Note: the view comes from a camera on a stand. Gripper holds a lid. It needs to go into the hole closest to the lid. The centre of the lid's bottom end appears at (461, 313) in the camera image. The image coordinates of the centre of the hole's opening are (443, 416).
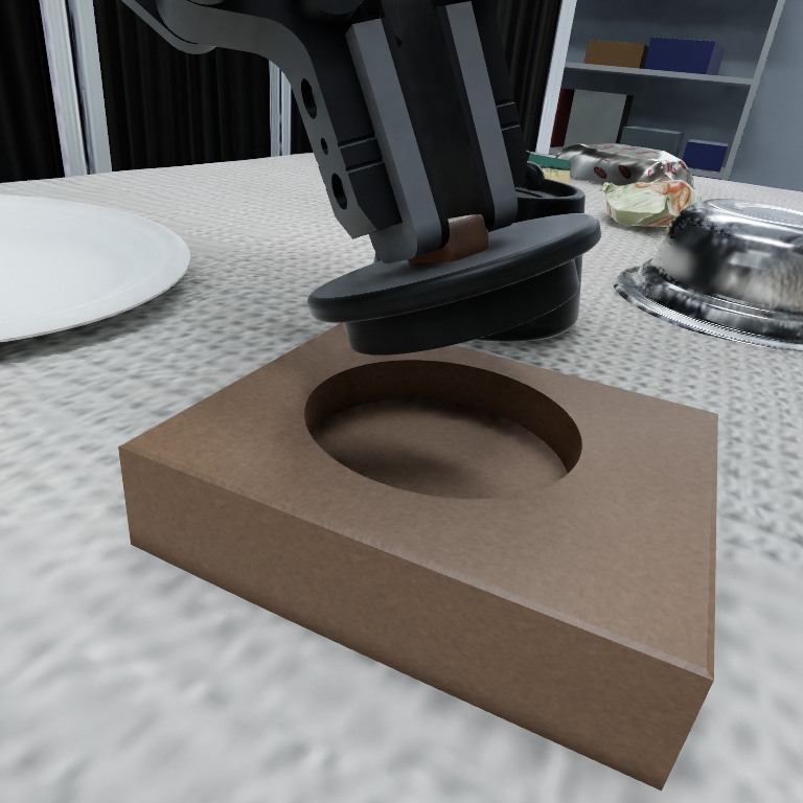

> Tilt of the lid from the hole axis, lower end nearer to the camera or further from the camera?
Nearer
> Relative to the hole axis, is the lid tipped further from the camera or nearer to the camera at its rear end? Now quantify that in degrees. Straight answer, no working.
6.0 deg further
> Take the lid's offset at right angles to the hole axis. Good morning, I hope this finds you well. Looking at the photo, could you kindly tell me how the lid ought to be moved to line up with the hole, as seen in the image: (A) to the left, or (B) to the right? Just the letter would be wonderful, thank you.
A
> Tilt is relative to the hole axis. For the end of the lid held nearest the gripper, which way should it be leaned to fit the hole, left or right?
right
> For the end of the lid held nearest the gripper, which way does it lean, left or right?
left
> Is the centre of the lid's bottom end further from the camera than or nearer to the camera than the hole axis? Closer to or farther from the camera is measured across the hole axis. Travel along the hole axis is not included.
Further
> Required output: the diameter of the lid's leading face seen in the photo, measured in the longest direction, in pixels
236
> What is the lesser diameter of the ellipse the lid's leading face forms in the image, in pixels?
49
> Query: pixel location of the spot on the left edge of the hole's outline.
(308, 396)
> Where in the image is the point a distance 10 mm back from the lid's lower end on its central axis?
(449, 266)
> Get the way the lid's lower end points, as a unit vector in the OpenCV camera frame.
[0.27, 0.91, 0.31]
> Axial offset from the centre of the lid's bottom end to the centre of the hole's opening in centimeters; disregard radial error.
2.31 cm
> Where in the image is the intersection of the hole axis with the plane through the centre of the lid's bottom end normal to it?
(457, 317)
